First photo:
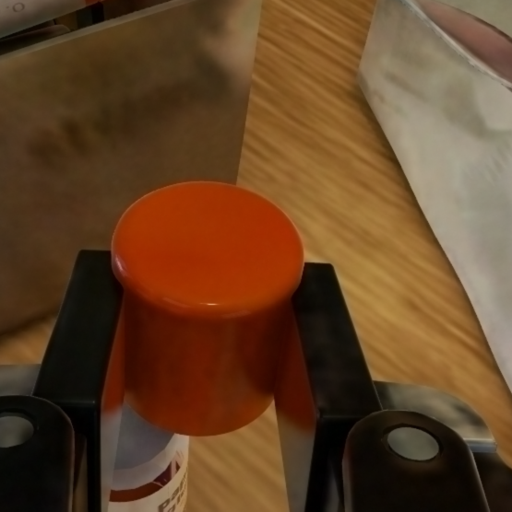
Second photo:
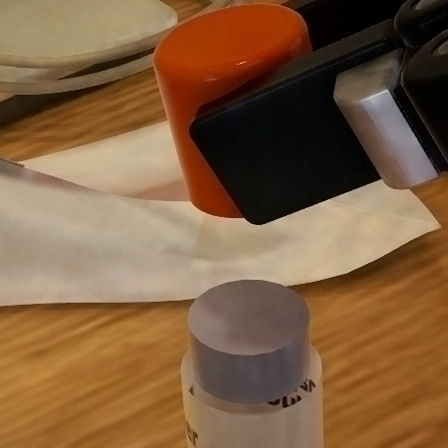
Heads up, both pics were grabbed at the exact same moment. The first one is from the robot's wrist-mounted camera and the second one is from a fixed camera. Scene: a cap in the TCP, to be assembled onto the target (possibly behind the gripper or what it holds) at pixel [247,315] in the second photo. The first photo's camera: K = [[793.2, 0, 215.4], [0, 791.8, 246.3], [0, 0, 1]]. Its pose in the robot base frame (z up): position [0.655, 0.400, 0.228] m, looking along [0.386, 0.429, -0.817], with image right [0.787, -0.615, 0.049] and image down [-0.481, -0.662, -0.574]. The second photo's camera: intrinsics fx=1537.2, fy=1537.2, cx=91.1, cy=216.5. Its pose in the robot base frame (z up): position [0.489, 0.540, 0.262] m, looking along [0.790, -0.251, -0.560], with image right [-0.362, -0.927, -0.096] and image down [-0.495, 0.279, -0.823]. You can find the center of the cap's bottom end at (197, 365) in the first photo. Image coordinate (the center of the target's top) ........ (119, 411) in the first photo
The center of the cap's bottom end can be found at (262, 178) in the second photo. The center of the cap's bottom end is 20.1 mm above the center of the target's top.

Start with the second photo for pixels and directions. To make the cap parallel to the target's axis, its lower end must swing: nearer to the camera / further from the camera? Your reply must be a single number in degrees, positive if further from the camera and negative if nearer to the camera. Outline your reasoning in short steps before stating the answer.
If it were straight, the cap would be seen about 57° from end-on
It's seen about 61° from end-on
Its tail end leans 61 - 57 = 4° further from the camera, so its lower end points nearer to the camera
Answer: 4
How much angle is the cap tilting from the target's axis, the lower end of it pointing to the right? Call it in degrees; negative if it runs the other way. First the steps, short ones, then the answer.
Lower end at (262, 178)
20 mm back along its center line: (237, 76)
If it were straight, that would be at (258, 77)
The difference has a component of 20.5 px to the left
At about 6.01 px/mm, that's 20.5 / 6.01 = 3.4 mm
Its tail end leans asin(3.4 / 20) = 10° that way, so its lower end points to the right
Answer: 10
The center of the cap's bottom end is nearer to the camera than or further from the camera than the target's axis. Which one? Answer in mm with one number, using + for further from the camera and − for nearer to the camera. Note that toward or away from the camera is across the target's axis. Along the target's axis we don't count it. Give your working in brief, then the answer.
The second photo: lower end at (262, 178), target at (247, 315)
The first photo: lower end at (197, 365), target at (119, 411)
Let g be the gap along the axis, d the offset away from the second photo's camera, and s the offset to the right in the second photo
s ≈ 3.6 mm
In the second photo it looks 23.8 mm out along the axis: 0.79 g + 0.62 d - 0.01 s = 23.8
In the first photo it looks 13.0 mm across the axis (right is positive): 1.0 d + 0.05 s = 13.0
Solving: g = 20.1 mm, d = 12.8 mm
Answer: 12.8
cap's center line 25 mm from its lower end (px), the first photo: (208, 253)
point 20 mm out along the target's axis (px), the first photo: (113, 360)
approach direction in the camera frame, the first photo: [-0.05, 0.57, 0.82]
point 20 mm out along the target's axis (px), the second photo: (243, 221)
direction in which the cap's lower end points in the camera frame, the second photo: [0.26, 0.84, 0.48]
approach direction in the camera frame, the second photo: [0.10, 0.82, 0.56]
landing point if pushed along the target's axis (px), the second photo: (266, 271)
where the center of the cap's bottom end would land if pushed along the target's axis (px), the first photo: (194, 415)
